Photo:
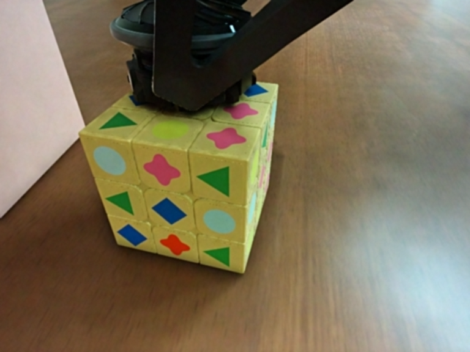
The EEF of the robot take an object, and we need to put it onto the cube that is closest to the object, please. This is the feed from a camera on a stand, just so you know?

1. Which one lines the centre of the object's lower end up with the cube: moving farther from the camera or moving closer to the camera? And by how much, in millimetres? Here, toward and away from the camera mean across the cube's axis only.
closer, 14.5 mm

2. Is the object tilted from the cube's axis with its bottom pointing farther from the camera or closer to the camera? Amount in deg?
0°

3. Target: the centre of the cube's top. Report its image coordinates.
(191, 104)

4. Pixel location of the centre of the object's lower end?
(192, 83)

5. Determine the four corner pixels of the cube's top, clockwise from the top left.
(75, 132), (155, 69), (279, 83), (249, 160)

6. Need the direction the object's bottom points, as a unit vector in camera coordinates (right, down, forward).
[0.00, 0.78, 0.63]

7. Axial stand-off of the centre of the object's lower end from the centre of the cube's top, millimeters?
2.0 mm

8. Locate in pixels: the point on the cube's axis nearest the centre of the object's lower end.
(190, 99)

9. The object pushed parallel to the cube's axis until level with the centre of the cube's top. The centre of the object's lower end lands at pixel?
(193, 88)

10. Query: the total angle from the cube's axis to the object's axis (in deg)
0°
